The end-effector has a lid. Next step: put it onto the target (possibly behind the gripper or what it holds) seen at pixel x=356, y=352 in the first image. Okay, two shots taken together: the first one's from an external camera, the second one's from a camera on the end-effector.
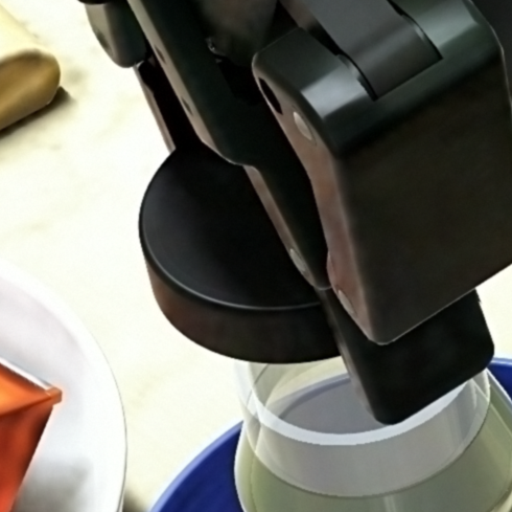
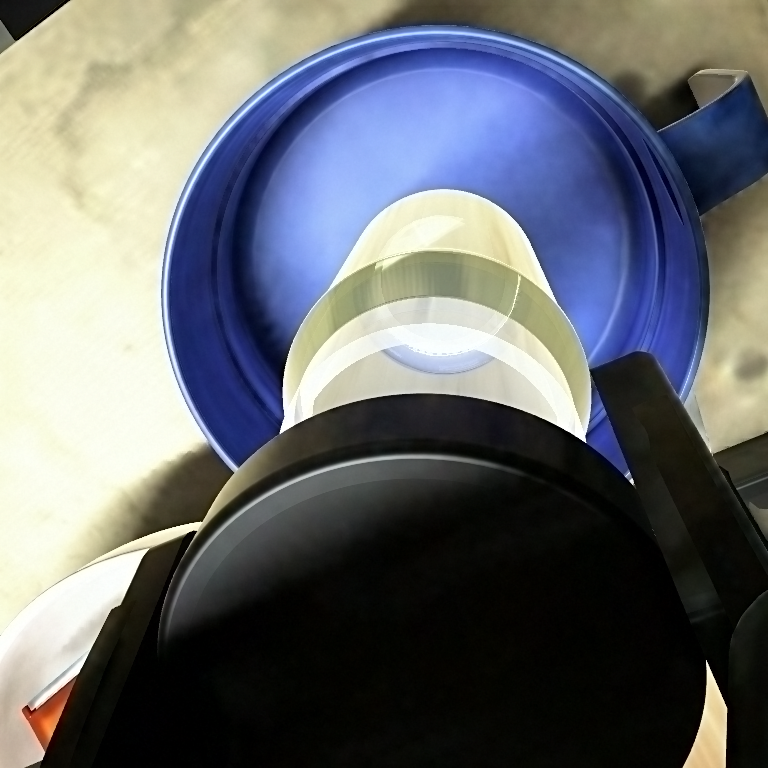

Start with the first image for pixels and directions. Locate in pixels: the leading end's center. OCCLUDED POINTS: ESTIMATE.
(307, 250)
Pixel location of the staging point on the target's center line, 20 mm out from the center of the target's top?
(336, 265)
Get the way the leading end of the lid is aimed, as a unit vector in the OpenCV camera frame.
[0.13, 0.73, 0.67]
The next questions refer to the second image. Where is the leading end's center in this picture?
(428, 617)
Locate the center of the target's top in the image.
(430, 472)
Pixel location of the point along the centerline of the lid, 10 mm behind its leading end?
(423, 684)
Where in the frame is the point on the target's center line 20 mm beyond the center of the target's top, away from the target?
(424, 557)
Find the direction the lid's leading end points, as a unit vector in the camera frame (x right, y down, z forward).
[0.09, -0.36, 0.93]
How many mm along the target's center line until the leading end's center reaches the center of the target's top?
25 mm
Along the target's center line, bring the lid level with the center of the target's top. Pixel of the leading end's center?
(434, 500)
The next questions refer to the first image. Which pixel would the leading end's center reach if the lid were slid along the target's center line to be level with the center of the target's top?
(331, 359)
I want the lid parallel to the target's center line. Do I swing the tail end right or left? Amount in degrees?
0°
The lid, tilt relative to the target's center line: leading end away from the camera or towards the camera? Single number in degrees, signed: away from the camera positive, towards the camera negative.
-1
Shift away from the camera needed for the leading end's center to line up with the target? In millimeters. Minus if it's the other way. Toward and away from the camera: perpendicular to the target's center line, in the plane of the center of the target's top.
0
